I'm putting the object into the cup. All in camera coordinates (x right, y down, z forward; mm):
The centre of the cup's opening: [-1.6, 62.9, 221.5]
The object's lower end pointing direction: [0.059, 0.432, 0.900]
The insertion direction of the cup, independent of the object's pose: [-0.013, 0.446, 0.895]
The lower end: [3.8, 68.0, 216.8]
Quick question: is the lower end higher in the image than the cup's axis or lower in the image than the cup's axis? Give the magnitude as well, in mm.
Lower, 7 mm
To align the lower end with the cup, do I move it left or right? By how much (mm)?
Left, 5 mm
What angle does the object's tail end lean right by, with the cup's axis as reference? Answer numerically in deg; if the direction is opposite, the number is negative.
-4
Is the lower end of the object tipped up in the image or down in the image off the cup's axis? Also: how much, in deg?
Up, 1 degree
